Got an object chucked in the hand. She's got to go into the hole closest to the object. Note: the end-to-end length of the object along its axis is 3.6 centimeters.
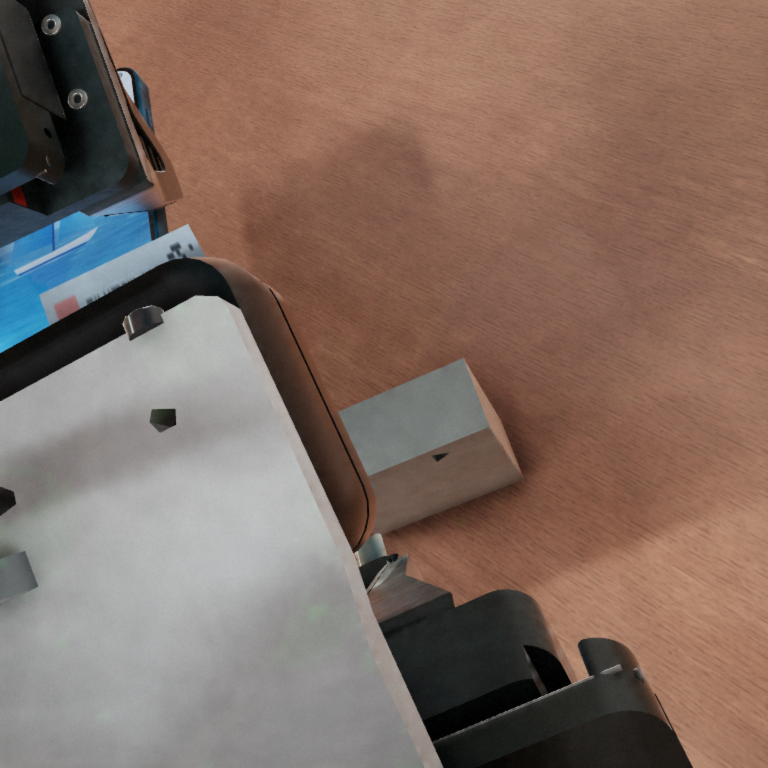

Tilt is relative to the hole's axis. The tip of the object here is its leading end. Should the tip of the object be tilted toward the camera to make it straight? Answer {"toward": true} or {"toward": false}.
{"toward": true}
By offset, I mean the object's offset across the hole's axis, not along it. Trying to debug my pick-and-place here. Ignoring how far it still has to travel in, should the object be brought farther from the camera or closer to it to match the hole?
Farther
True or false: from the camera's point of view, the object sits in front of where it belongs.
True
